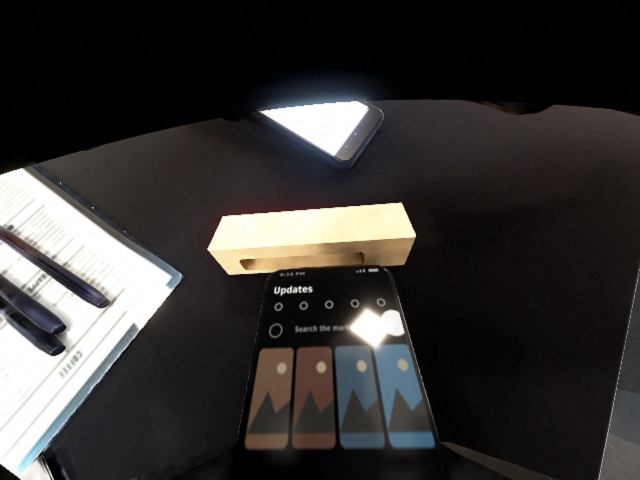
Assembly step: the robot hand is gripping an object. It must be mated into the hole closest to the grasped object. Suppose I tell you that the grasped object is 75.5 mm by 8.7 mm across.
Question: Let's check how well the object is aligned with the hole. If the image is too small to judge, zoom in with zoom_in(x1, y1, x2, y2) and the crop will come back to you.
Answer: zoom_in(140, 130, 490, 480)
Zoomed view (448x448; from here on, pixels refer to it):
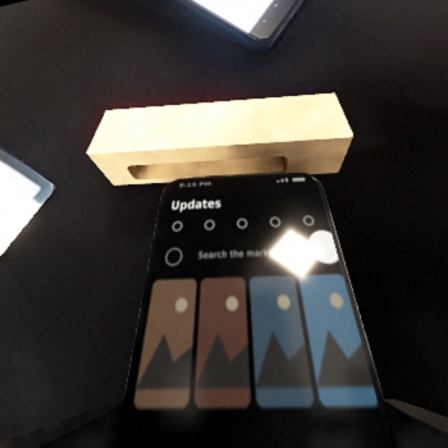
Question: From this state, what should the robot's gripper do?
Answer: Shift the object 16.5 mm to the left. Then guide it straight in.
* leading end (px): (240, 178)
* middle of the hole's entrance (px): (207, 168)
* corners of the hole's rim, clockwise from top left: (124, 165), (288, 155), (286, 171), (134, 180)
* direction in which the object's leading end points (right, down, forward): [-0.01, -0.76, 0.65]
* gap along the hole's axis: 4.8 mm
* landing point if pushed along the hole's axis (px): (239, 170)
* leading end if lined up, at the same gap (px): (206, 176)
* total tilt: 1°
